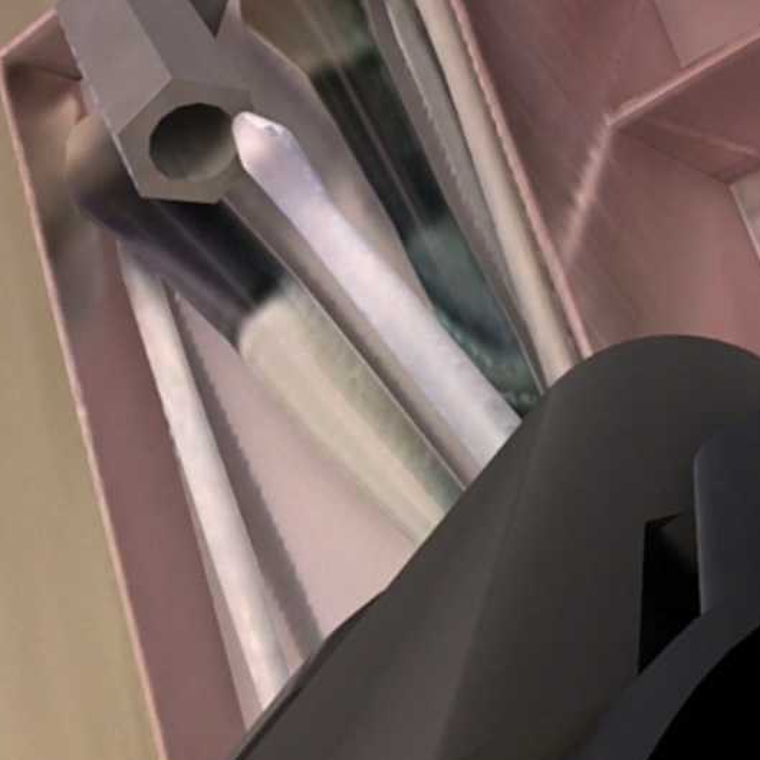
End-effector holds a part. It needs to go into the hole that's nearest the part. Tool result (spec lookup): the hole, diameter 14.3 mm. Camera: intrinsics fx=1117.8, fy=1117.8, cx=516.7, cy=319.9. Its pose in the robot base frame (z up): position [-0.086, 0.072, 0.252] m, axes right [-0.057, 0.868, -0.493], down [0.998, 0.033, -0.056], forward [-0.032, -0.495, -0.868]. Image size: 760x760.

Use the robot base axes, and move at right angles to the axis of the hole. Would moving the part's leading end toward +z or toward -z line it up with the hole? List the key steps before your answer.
Move to the right ≈ -8.2 mm, along [-0.57, 0.65, -0.51]
Move away from the viewer ≈ 1.1 mm, along [0.58, -0.13, -0.81]
z: -8.2 × -0.51 + 1.1 × -0.81 = 3.3 mm
=> +z

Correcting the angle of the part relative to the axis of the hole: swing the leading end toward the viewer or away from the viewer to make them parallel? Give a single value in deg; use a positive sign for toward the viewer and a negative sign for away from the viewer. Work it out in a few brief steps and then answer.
Leading end at [243, 122]
50 mm back along its center line: [410, 330]
If it were straight, that would be at [366, 312]
The difference has a component of 41.7 px away from the viewer
At about 5.43 px/mm, that's 41.7 / 5.43 = 7.7 mm
Its back end leans asin(7.7 / 50) = 9° that way, so its leading end points toward the viewer
=> -9

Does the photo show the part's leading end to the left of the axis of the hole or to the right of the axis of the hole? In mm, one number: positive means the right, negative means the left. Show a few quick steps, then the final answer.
Leading end at [243, 122], hole at [194, 143]
Gap along the axis ≈ 3.2 mm
Pushed straight in, it lands at [237, 112]
Its miss has a component of 52.4 px to the right
Scale that way ≈ 6.43 px/mm
Offset = 52.4 / 6.43 = 8.1 mm
=> 8.1

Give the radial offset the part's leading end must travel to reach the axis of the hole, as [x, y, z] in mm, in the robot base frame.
[5.3, -5.4, 3.3]

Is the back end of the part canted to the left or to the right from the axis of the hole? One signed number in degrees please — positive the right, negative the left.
4

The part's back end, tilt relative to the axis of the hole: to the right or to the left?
right

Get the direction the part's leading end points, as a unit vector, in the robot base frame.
[-0.62, -0.77, -0.13]

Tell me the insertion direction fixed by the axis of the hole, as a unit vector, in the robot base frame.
[-0.59, -0.75, -0.30]

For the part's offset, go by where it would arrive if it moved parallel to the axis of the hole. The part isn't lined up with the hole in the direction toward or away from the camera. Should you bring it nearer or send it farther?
Farther
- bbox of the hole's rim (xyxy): [148, 103, 239, 182]
